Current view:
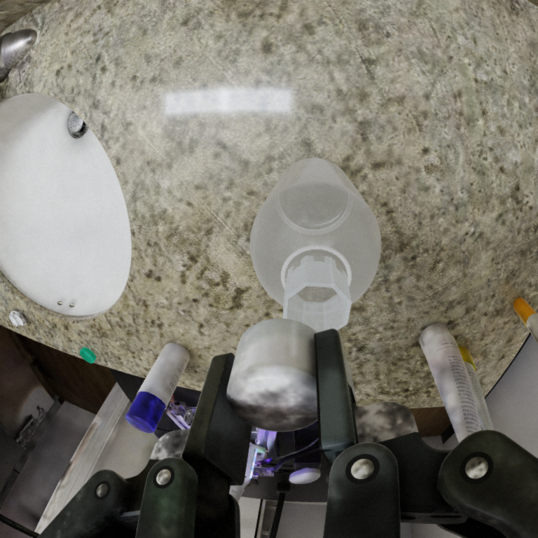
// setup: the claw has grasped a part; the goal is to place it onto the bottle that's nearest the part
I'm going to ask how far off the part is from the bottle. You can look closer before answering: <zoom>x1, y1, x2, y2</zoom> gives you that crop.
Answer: <zoom>160, 230, 400, 470</zoom>
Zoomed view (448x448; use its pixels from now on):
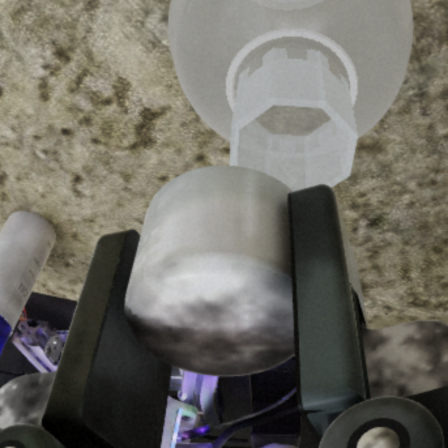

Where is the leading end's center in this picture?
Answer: (226, 231)

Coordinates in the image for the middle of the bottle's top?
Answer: (292, 153)

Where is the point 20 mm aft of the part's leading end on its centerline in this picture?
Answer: (220, 321)

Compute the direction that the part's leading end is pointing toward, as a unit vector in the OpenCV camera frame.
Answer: [0.07, -0.43, 0.90]

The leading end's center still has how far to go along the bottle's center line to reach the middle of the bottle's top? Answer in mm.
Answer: 8.6 mm

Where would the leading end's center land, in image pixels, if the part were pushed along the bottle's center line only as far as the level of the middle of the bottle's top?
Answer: (230, 198)

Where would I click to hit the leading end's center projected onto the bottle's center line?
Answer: (293, 186)

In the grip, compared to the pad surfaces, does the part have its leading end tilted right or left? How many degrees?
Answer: 0 degrees

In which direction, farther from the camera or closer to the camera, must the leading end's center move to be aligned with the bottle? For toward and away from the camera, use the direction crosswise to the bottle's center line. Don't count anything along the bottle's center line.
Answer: Closer

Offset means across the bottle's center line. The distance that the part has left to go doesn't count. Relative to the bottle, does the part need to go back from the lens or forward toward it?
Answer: Forward toward the lens, 11.6 mm.

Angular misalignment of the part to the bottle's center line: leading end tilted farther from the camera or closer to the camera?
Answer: Farther

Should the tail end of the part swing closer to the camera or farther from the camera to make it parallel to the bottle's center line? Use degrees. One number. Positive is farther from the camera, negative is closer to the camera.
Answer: 4

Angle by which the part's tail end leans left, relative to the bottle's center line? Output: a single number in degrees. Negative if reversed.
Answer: -3
